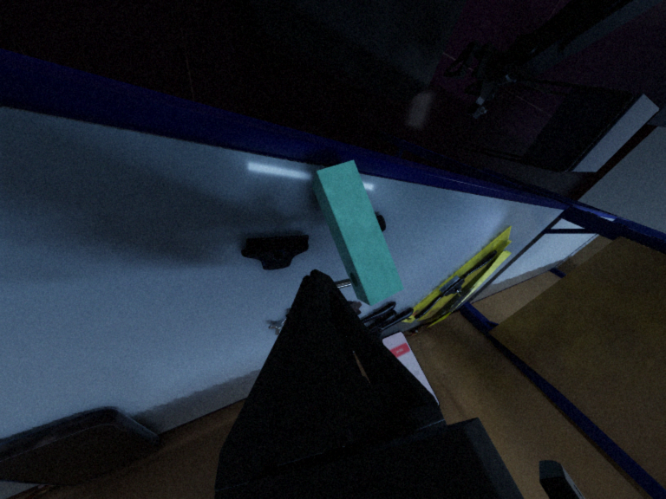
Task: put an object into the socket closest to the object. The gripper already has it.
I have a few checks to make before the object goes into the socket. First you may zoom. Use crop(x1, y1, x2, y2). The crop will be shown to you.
crop(290, 220, 390, 320)
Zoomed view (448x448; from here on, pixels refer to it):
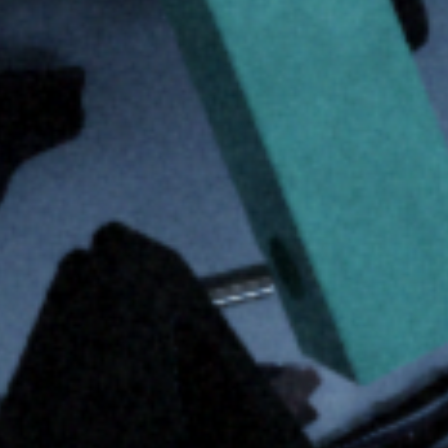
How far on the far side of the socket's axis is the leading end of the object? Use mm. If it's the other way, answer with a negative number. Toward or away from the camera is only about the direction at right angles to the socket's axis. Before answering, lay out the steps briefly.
Leading end at [270, 278], socket at [285, 268]
Gap along the axis ≈ 2.1 mm
Pushed straight in, it lands at [283, 272]
Its miss has a component of 4.0 px to the far side
Scale that way ≈ 1.91 px/mm
Offset = 4.0 / 1.91 = 2.1 mm
Final answer: 2.1
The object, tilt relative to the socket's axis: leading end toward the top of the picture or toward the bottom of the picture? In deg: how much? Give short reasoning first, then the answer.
Leading end at [270, 278]
10 mm back along its center line: [203, 294]
If it were straight, that would be at [208, 308]
The difference has a component of 14.5 px toward the top of the picture
At about 7.23 px/mm, that's 14.5 / 7.23 = 2.0 mm
Its back end leans asin(2.0 / 10) = 12° that way, so its leading end points toward the bottom of the picture
Final answer: 12° down
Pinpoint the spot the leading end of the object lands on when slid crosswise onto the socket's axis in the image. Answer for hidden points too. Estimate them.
[272, 274]
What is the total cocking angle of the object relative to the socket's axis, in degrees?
12
